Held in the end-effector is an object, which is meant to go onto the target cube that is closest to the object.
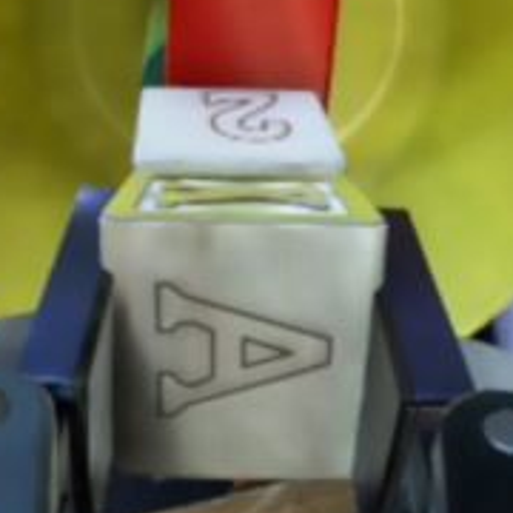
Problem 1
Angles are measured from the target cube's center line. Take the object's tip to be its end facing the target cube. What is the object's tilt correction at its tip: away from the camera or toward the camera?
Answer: The tip needs 17° toward the camera.
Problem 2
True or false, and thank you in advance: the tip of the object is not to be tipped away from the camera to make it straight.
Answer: True
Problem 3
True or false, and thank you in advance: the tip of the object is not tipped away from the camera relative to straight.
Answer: False
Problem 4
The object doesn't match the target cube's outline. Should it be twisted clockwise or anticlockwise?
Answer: clockwise
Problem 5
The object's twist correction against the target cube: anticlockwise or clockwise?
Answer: The twist correction is clockwise.
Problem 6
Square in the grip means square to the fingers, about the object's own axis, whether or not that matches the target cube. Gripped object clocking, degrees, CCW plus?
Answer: +3°
